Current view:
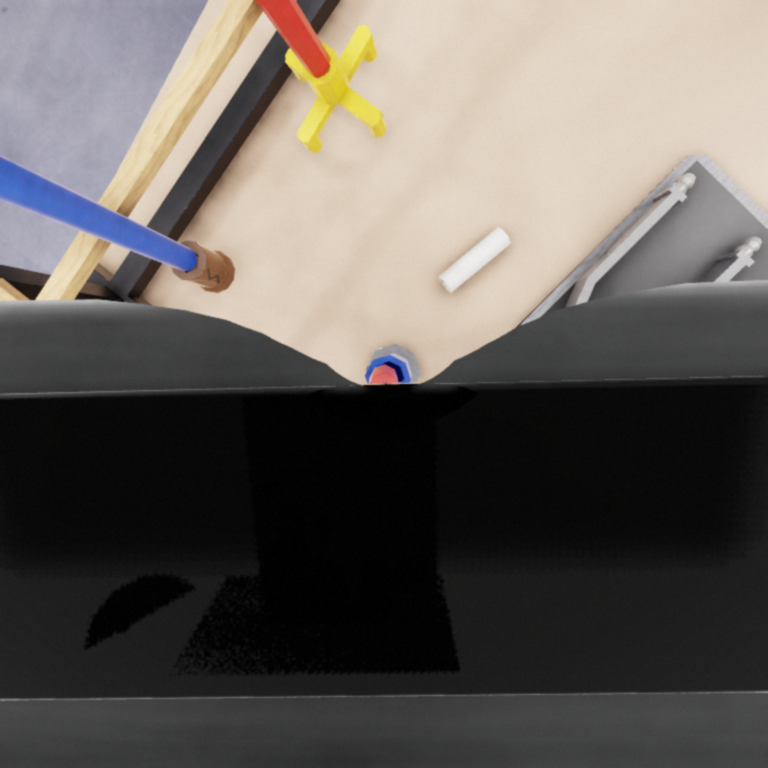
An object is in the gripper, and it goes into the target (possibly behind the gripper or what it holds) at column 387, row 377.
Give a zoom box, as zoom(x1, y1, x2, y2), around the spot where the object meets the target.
zoom(340, 330, 440, 430)
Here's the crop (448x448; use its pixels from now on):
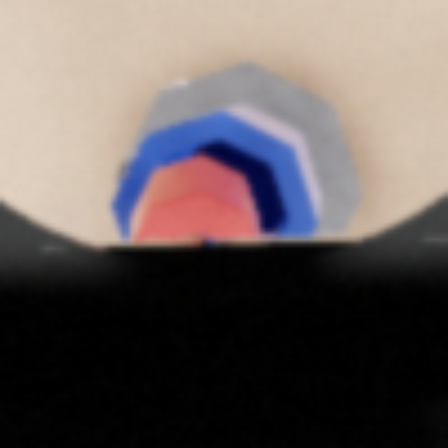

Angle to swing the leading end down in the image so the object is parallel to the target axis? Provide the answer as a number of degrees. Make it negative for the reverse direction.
12

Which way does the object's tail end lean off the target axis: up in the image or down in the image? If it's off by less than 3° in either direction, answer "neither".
Down

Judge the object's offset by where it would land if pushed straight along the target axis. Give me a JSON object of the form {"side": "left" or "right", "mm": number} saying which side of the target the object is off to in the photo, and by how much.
{"side": "left", "mm": 2.6}

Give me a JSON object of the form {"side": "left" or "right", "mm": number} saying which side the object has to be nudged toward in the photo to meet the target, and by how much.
{"side": "right", "mm": 2.6}

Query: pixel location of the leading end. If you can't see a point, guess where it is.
(196, 215)

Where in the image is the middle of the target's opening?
(214, 214)

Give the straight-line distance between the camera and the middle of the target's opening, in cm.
27.5 cm

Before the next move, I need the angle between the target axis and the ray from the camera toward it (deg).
5

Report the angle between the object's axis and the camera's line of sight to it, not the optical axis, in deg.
16

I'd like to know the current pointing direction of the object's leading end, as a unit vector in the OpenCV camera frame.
[0.00, -0.30, 0.95]

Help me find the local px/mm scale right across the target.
6.4

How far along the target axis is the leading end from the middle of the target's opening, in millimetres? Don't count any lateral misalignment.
Hard to tell when looking along the axis: roughly 0 to 24 mm. A look from the side would settle it.

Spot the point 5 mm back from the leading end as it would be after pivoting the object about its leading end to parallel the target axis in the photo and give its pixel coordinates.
(193, 217)

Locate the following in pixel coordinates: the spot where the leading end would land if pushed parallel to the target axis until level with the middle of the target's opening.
(197, 214)
